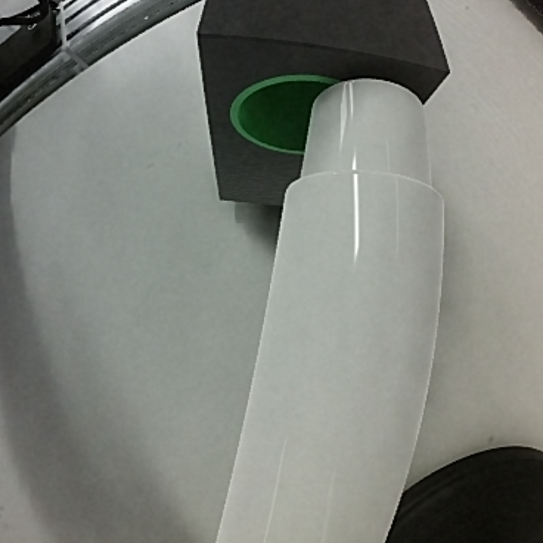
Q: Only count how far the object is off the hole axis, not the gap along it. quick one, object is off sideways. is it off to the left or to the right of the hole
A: to the right

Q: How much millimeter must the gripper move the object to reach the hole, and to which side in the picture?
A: 15 mm to the left

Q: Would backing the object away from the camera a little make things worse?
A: No

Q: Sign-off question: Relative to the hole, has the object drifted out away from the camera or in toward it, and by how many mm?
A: In toward the camera, 7 mm

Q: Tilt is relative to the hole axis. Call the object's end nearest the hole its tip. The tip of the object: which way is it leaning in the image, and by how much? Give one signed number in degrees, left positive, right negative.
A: -5°
